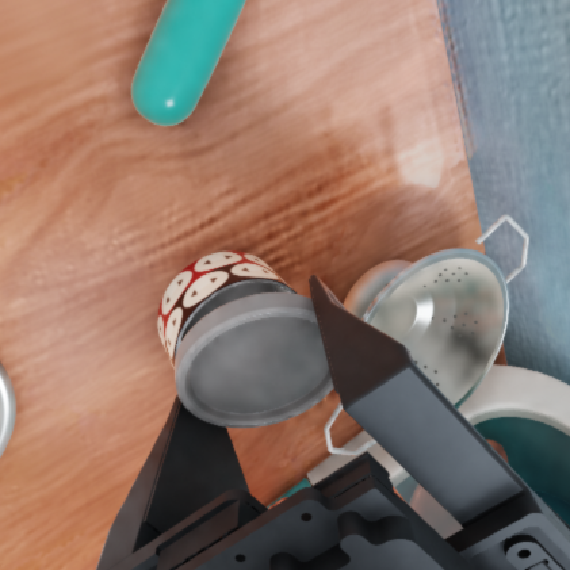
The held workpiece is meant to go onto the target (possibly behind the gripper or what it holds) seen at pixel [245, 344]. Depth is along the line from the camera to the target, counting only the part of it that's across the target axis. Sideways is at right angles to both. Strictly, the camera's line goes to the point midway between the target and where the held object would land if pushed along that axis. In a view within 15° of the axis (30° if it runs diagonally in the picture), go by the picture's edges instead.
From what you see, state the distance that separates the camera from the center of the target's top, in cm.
22.3 cm
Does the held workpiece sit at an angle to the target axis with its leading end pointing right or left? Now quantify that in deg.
right, 16°
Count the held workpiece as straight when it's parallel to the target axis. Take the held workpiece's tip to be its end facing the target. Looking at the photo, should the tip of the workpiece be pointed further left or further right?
It should be pointed further left.
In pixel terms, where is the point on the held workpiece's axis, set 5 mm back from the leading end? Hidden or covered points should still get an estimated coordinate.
(263, 365)
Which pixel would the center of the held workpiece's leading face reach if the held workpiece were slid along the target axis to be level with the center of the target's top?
(242, 330)
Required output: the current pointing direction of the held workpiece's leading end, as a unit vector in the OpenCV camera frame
[-0.21, -0.54, 0.81]
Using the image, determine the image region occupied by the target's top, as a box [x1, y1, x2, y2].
[174, 277, 308, 406]
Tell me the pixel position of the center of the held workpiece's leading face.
(260, 355)
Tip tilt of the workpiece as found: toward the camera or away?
As found, the tip is tilted 7° toward the camera.
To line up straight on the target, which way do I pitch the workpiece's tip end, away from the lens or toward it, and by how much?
Away from the lens, 7°
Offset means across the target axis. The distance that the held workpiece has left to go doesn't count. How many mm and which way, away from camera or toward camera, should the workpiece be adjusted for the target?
7.1 mm away from the camera.
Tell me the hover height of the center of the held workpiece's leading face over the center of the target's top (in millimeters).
19.3 mm
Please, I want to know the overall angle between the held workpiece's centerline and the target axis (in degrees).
18°
